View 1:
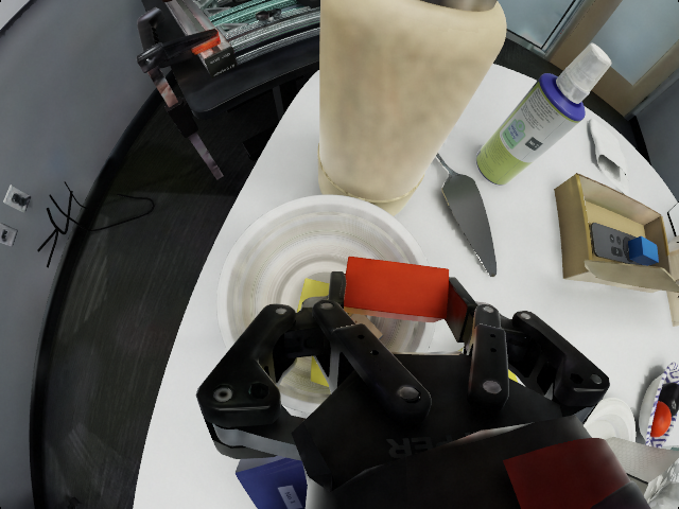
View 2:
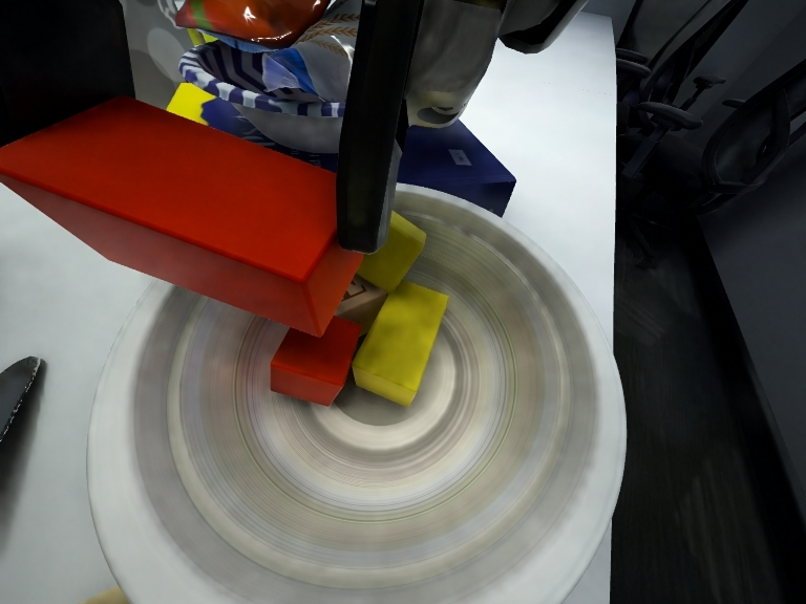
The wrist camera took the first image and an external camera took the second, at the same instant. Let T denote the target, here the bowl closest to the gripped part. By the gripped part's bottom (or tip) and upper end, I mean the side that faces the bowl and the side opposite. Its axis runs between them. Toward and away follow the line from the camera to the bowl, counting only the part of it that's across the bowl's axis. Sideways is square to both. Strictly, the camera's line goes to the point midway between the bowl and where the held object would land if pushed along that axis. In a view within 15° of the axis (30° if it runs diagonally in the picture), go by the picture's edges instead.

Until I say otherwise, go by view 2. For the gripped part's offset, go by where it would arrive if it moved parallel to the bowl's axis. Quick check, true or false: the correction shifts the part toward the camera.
True

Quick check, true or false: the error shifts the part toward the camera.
False

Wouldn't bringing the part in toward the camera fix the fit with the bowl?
Yes

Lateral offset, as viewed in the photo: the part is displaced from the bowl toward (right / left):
Left

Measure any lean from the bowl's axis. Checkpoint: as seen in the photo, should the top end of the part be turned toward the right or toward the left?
left

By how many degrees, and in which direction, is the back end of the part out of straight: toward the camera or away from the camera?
7°, toward the camera

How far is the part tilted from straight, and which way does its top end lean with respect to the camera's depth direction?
7 degrees, top end toward the camera
